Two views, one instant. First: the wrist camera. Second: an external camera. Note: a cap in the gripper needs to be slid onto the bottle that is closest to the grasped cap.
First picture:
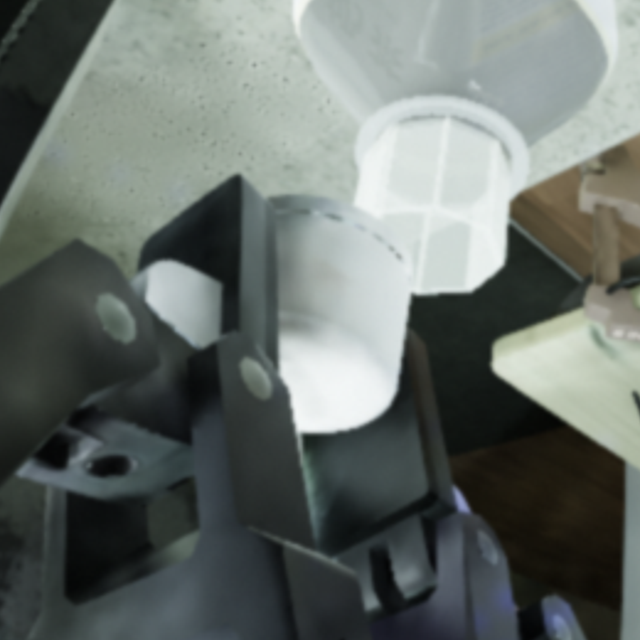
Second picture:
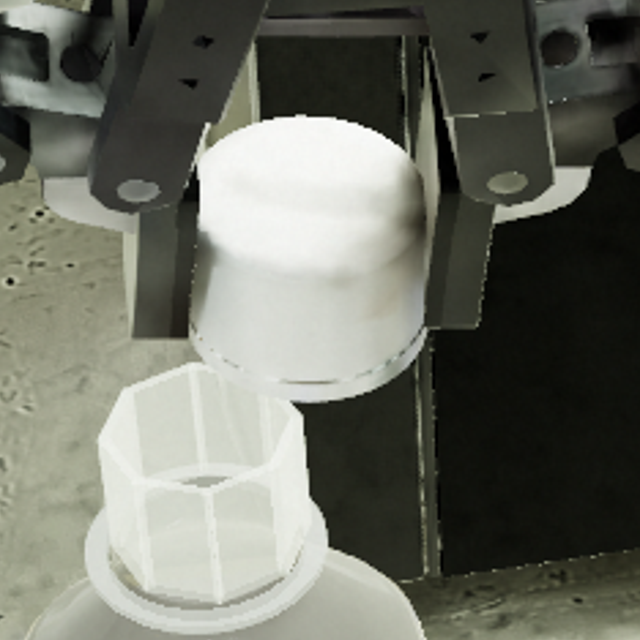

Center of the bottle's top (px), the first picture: (425, 252)
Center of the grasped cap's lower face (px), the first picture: (315, 262)
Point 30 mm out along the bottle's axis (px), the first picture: (401, 415)
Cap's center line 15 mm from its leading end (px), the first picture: (296, 340)
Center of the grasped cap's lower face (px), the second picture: (307, 320)
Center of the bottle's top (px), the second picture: (200, 427)
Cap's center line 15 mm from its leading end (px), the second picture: (306, 233)
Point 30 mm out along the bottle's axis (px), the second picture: (183, 247)
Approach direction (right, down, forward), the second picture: [0.05, 0.74, 0.67]
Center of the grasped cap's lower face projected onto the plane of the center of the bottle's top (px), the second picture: (310, 370)
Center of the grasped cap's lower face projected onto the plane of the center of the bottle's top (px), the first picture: (325, 219)
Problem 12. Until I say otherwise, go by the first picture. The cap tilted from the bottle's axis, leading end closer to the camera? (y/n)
No
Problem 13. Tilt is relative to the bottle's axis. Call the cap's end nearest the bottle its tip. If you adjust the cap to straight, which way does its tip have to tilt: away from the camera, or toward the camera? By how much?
Toward the camera, 3.7 degrees
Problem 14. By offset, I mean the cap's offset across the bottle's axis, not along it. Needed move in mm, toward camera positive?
-4.1 mm
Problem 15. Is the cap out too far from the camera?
No
